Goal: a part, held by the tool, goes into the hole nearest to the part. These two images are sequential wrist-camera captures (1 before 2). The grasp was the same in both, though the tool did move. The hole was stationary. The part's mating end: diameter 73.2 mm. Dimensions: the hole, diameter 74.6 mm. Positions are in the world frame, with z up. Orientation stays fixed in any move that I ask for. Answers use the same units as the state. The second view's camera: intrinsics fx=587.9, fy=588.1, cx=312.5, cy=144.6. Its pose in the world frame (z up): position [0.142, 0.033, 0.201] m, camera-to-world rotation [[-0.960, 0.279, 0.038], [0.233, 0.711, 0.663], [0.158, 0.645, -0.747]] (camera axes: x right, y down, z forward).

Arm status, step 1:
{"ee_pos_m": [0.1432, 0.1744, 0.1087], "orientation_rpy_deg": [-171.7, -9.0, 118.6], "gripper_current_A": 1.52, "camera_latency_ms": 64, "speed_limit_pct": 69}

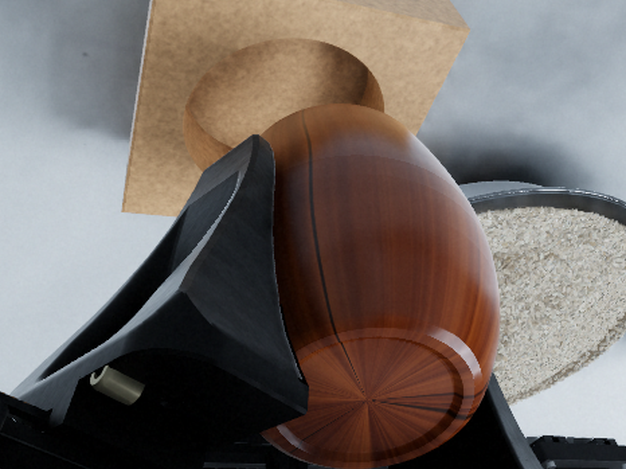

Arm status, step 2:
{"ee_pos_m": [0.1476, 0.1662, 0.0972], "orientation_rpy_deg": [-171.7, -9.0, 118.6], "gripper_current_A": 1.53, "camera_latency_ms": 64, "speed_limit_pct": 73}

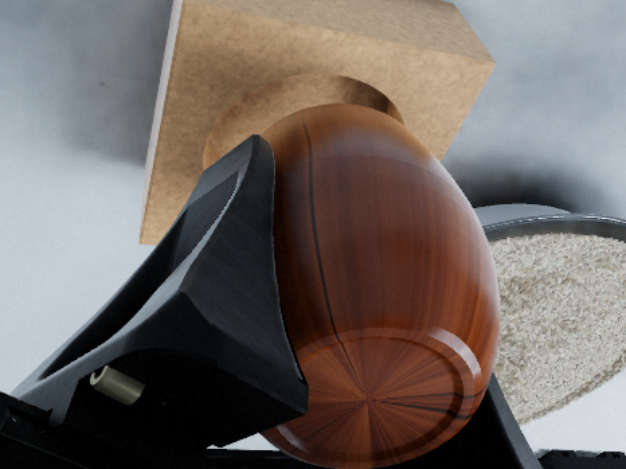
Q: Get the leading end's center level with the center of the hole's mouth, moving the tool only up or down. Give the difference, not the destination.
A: [0.0000, 0.0000, -0.0209]
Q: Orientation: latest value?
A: [-171.7, -9.0, 118.6]
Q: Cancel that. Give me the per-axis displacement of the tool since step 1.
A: [0.0044, -0.0082, -0.0115]
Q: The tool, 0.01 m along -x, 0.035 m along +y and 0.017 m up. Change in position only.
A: [-0.0100, 0.0350, 0.0170]
